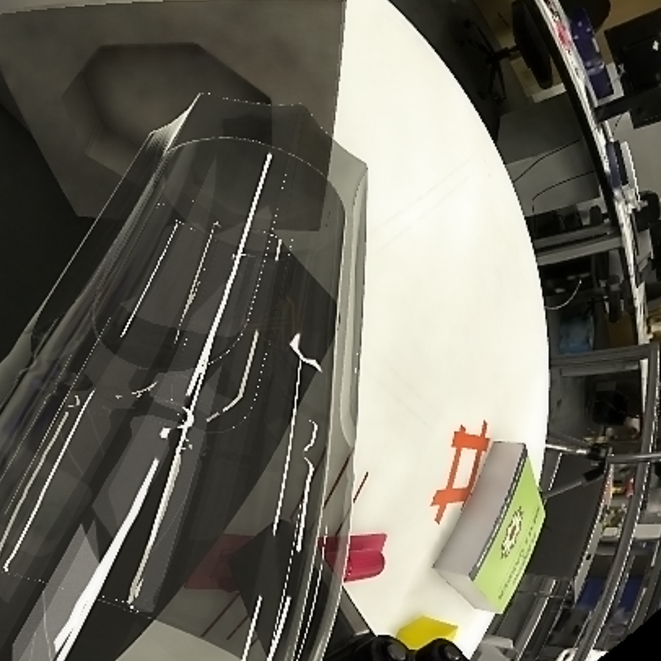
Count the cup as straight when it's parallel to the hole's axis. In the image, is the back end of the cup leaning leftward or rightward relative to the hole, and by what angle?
Leftward, 9°

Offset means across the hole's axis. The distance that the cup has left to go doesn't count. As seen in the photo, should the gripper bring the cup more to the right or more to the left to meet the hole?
It should bring it more to the left.

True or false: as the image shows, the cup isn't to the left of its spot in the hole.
True

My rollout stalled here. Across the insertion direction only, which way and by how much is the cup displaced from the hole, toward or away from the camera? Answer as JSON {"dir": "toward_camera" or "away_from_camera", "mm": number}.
{"dir": "toward_camera", "mm": 5}

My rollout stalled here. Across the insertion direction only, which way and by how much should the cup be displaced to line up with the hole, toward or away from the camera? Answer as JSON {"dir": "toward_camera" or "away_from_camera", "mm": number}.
{"dir": "away_from_camera", "mm": 5}

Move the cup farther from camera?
Yes
